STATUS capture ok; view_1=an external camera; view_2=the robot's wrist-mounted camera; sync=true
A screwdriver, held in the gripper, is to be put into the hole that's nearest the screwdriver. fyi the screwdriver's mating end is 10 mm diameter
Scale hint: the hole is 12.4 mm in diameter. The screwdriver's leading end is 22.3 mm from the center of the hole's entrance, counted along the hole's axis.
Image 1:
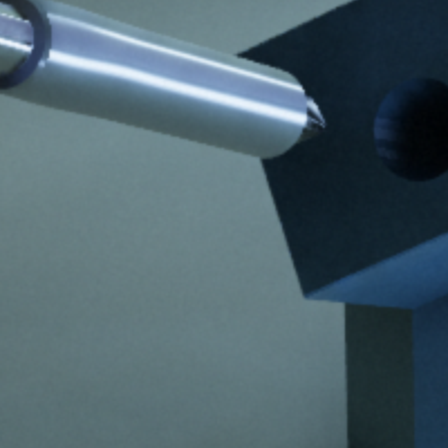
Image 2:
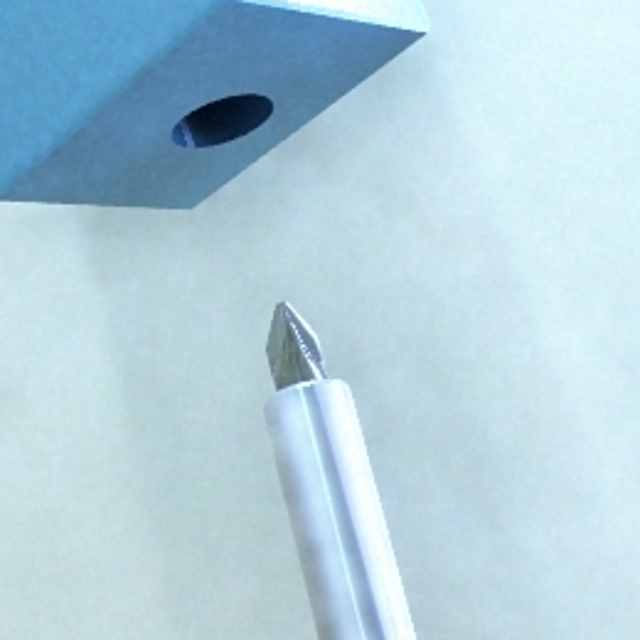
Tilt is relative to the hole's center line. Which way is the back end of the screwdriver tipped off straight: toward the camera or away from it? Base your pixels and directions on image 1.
The back end is tipped away from the camera.

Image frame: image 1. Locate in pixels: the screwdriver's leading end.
(323, 128)

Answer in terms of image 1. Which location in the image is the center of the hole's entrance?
(420, 129)

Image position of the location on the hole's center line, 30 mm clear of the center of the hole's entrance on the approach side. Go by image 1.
(299, 105)

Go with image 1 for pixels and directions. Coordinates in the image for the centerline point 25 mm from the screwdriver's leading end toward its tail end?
(201, 95)

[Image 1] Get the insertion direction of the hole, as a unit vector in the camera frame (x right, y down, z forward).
[0.40, 0.13, 0.91]

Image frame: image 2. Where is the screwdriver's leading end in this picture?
(281, 302)

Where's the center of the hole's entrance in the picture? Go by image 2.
(222, 121)

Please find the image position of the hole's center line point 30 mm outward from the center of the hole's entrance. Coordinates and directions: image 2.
(303, 359)

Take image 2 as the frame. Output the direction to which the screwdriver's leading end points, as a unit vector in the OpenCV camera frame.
[-0.22, -0.92, 0.31]

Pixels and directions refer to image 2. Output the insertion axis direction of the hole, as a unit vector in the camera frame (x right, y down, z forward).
[-0.30, -0.91, 0.28]

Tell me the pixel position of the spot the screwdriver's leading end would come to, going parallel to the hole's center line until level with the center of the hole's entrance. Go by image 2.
(222, 129)

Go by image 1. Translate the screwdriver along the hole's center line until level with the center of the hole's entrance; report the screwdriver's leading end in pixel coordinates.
(412, 145)
